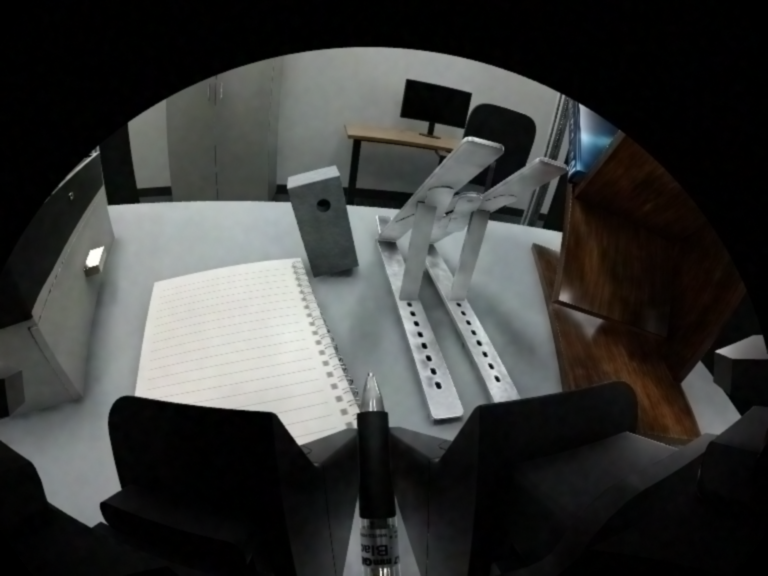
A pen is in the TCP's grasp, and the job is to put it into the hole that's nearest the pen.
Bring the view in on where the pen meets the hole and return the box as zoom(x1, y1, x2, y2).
zoom(230, 140, 550, 460)
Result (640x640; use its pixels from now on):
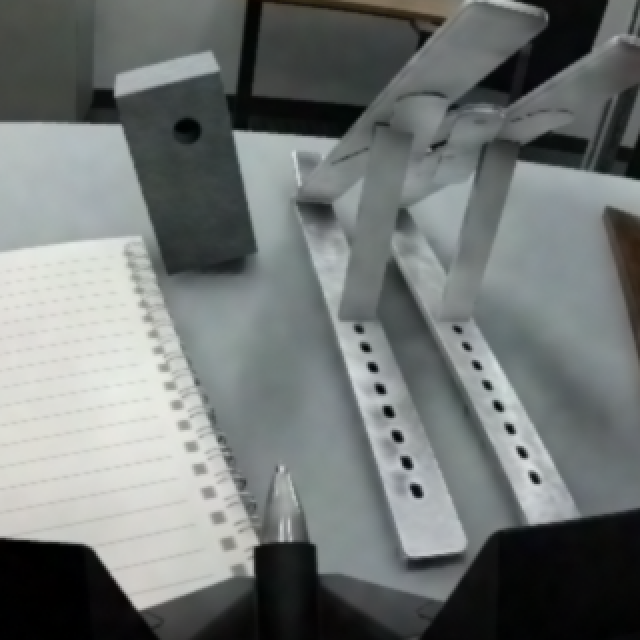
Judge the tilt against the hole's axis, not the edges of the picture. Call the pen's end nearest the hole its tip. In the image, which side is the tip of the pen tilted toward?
Right
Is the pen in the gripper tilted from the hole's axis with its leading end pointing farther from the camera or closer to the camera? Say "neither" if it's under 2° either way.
Closer
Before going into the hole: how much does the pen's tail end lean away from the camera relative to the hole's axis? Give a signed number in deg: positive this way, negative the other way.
16.6
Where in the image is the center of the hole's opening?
[187, 131]
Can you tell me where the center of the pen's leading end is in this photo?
[280, 460]
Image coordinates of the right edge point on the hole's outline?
[201, 128]
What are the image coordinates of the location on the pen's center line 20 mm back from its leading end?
[285, 566]
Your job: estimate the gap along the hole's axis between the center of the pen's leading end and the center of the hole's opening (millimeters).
164.1
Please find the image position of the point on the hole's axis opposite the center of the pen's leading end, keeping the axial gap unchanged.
[266, 462]
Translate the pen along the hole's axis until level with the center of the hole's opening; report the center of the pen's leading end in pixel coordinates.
[194, 131]
